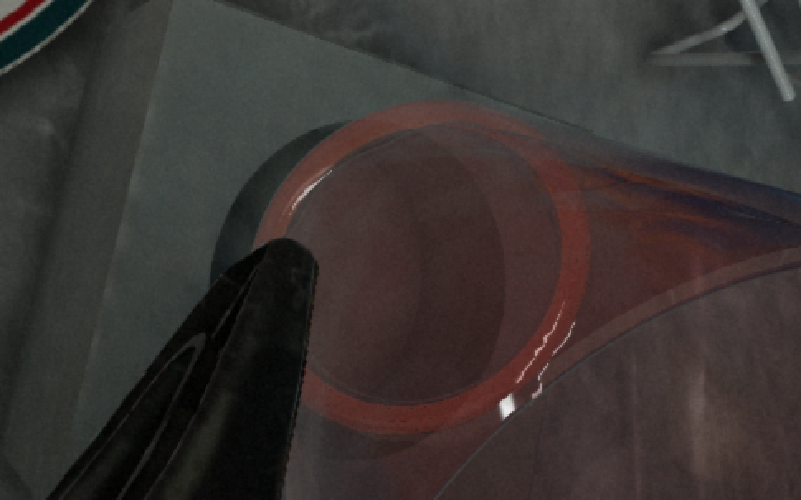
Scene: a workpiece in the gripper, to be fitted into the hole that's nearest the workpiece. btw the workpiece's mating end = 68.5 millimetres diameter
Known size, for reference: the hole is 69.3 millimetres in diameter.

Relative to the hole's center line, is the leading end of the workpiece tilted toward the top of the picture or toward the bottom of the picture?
up
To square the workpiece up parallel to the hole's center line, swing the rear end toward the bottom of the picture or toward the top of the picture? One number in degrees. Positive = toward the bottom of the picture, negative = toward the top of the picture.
-20
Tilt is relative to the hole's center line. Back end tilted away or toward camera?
toward
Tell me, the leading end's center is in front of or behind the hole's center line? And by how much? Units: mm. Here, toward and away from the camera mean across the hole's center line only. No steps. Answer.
in front, 9.2 mm
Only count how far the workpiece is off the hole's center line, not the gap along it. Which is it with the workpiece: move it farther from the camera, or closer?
Move it farther from the camera, 9.2 mm.
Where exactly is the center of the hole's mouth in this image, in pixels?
[370, 288]
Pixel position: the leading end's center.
[424, 271]
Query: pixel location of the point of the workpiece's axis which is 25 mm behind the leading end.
[476, 334]
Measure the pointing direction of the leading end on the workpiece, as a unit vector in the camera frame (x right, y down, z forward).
[-0.27, -0.28, 0.92]
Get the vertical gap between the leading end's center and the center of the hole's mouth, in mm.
33.6 mm
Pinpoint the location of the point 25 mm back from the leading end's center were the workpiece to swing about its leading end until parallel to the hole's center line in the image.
[515, 281]
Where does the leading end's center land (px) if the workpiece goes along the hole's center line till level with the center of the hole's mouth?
[333, 261]
